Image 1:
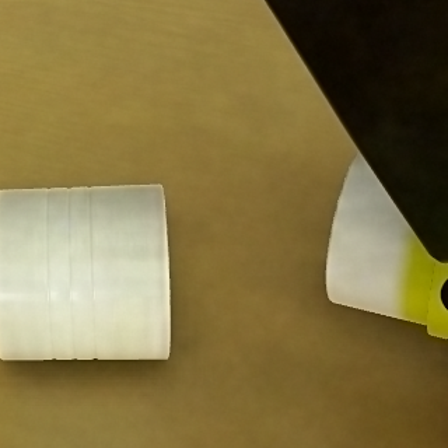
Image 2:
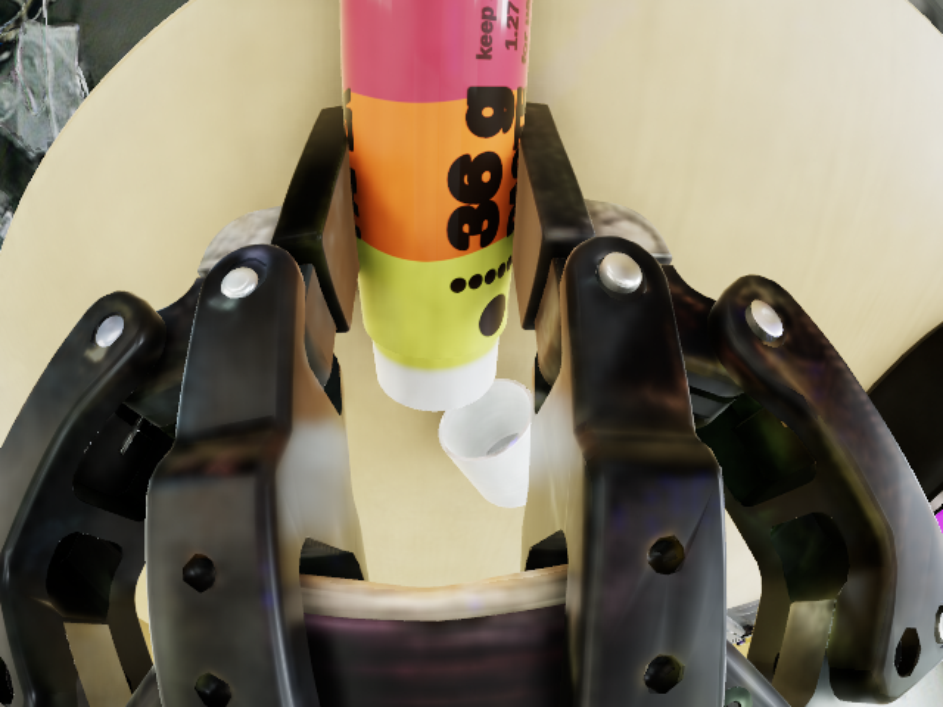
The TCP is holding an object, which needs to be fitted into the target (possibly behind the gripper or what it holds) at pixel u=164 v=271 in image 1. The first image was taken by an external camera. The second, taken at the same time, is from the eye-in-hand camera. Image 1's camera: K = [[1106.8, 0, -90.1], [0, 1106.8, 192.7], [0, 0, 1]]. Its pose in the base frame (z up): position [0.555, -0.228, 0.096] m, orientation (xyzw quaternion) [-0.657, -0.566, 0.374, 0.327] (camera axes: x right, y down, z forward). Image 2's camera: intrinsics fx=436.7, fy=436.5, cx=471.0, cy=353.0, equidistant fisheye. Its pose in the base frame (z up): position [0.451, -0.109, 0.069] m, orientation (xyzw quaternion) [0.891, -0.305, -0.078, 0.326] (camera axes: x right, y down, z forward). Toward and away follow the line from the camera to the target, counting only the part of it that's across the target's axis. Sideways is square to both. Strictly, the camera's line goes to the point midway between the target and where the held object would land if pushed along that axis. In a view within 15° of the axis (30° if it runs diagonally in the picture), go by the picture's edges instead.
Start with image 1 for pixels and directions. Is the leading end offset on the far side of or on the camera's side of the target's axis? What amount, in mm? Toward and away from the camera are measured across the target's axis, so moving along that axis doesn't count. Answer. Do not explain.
Camera's side, 5 mm
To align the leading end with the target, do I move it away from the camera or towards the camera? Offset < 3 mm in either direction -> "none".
Away
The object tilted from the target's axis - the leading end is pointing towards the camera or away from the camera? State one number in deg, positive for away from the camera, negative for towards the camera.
+22.3
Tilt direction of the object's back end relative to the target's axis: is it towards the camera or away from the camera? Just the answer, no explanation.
Towards
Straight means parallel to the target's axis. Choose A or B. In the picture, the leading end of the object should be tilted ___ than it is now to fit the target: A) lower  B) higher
A
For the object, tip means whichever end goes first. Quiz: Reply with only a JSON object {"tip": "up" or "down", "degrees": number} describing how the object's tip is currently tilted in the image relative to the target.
{"tip": "up", "degrees": 14.4}
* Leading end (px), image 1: x=350, y=221
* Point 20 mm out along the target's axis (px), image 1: x=288, y=268
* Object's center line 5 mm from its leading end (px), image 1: x=383, y=227
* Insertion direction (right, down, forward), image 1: [-0.98, 0.03, 0.18]
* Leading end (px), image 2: x=436, y=369
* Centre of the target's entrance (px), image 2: x=484, y=417
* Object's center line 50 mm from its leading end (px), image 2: x=433, y=140
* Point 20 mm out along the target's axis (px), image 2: x=453, y=369
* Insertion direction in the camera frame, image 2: [0.41, 0.69, 0.59]
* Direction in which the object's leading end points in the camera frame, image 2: [-0.03, 0.78, 0.63]
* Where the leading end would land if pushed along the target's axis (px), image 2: x=486, y=441
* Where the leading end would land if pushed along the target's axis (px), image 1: x=164, y=226
